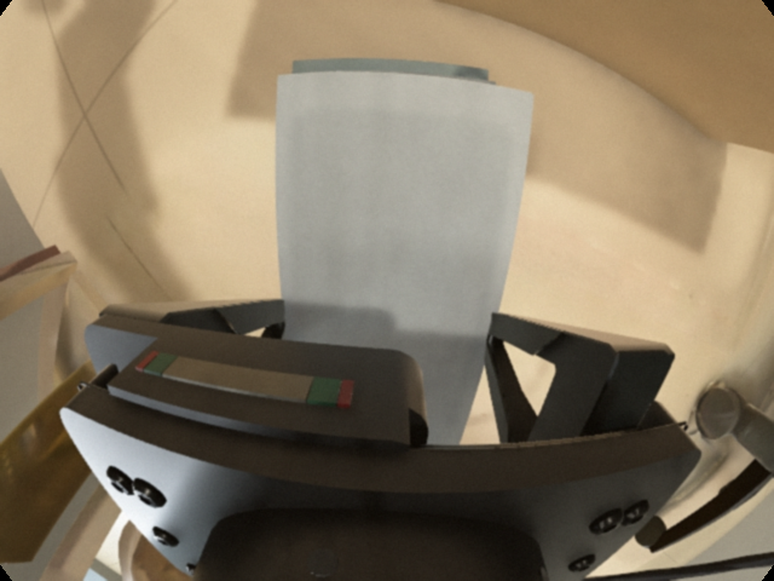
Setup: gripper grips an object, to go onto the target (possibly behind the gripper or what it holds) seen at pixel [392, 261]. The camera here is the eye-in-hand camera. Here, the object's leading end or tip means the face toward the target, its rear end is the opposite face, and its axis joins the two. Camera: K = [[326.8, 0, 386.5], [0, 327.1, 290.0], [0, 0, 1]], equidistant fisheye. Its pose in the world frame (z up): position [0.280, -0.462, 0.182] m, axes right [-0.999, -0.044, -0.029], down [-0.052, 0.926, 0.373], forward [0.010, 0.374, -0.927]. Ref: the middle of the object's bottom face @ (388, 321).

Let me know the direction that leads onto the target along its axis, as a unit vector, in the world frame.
[0.00, 0.00, -1.00]

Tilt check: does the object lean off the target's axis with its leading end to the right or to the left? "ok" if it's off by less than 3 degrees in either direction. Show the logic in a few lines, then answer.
Leading end at (388, 321)
10 mm back along its center line: (386, 335)
If it were straight, that would be at (387, 333)
The difference has a component of 0.5 px to the left
At about 2.8 px/mm, that's 0.5 / 2.8 = 0.2 mm
Its rear end leans asin(0.2 / 10) = 1° that way, so its leading end points to the right
Answer: ok

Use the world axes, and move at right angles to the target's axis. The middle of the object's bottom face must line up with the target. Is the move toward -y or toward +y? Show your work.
Move to the right ≈ 0.3 mm, along [-1.00, 0.00, 0.00]
Move further from the camera ≈ -14.2 mm, along [0.00, 1.00, 0.00]
y: 0.3 × 0.0 + -14.2 × 1.0 = -14.2 mm
Answer: -y

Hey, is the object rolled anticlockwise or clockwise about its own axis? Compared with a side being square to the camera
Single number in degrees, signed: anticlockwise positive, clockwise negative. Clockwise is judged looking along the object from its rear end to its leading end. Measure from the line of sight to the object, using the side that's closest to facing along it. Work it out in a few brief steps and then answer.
Across its leading end, its midline runs from (284, 311) to (492, 328)
Square to the camera, that would run from (284, 310) to (492, 329)
So it's rolled about 1° anticlockwise
Answer: 1

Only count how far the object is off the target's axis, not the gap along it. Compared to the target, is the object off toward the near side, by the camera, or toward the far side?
Toward the far side, 14.2 mm.

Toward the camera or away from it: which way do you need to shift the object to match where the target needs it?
Toward

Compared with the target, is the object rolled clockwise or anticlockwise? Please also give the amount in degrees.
Clockwise, 1 degree

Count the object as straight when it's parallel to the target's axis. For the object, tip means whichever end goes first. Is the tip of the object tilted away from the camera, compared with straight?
No

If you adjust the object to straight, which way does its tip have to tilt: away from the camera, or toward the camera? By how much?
Away from the camera, 4 degrees

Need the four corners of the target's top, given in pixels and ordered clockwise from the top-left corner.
(304, 71), (497, 80), (455, 407), (313, 399)

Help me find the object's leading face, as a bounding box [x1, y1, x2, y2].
[279, 75, 531, 460]

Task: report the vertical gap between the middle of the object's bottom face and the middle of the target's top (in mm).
32.5 mm

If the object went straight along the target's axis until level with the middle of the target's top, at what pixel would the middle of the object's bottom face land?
(389, 289)
